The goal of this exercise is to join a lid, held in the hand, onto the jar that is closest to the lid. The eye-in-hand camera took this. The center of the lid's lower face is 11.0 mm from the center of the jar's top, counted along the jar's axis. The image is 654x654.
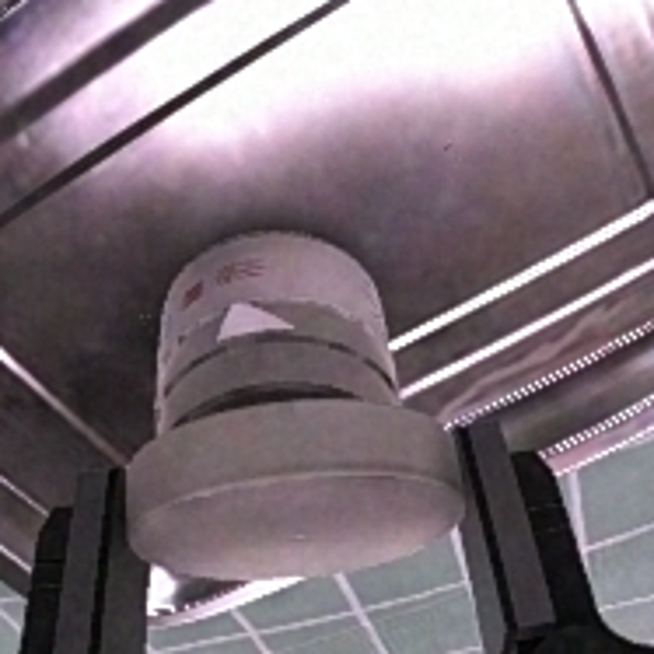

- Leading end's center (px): [292, 472]
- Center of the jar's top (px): [281, 472]
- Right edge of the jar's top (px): [407, 462]
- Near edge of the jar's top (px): [274, 381]
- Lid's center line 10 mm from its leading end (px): [297, 530]
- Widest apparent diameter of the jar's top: 251 px
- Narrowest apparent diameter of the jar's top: 161 px
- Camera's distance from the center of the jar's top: 15.3 cm
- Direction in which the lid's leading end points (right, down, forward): [-0.06, -0.80, 0.59]
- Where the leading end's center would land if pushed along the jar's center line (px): [288, 423]
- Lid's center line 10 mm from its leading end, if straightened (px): [295, 520]
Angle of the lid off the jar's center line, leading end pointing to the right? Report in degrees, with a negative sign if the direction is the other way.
-1.4
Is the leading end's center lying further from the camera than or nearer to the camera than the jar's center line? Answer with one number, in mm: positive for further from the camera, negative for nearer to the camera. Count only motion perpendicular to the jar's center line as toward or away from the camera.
-12.9
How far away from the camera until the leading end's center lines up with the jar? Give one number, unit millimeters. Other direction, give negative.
12.9
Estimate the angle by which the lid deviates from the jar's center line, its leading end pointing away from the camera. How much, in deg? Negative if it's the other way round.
-18.9
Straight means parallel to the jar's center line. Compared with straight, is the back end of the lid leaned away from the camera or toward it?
Away from the camera
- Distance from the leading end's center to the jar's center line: 13.0 mm
